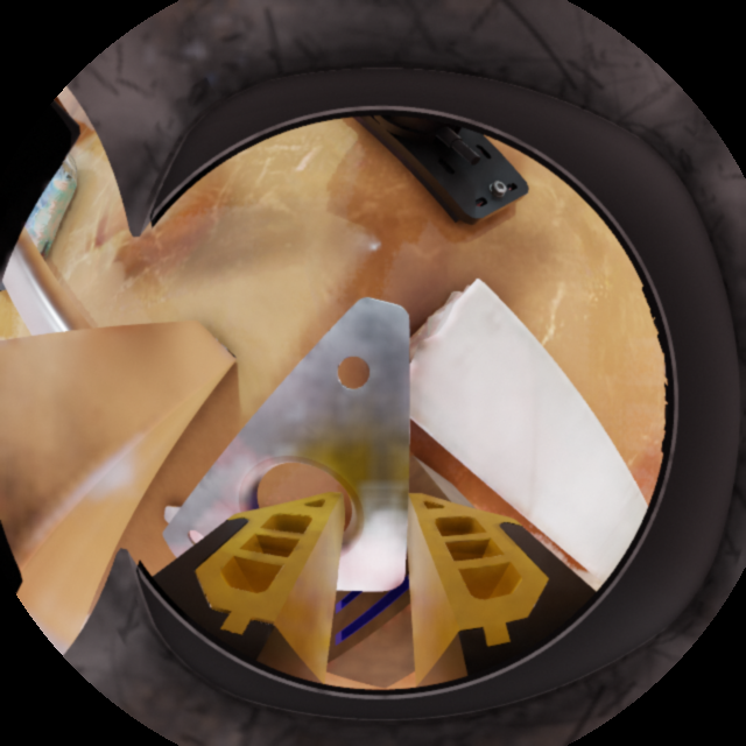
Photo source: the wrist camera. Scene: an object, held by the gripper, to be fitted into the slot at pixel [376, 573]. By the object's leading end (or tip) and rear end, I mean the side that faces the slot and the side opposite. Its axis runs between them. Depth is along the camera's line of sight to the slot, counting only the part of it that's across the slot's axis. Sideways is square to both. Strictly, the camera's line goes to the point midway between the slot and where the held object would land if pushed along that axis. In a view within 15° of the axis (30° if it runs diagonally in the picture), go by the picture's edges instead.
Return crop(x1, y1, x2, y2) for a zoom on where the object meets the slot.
crop(180, 326, 600, 746)
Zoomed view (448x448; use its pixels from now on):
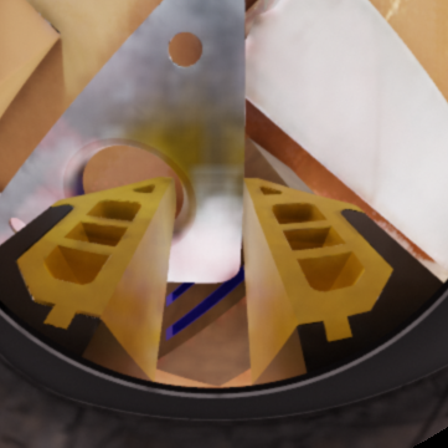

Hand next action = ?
Tilt the object's rear end 5 degrees down in the image, pivoting on its leading end. Twist it 8 degrees counterclockwise, as seen from its rear end. Move the object 25 mm away from the camera. Then push it straight in.

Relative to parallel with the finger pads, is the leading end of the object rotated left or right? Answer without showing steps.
right
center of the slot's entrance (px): [210, 263]
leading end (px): [231, 276]
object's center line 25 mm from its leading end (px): [179, 241]
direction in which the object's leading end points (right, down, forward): [0.72, 0.70, 0.04]
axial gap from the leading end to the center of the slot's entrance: 3 mm
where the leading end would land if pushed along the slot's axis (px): [237, 279]
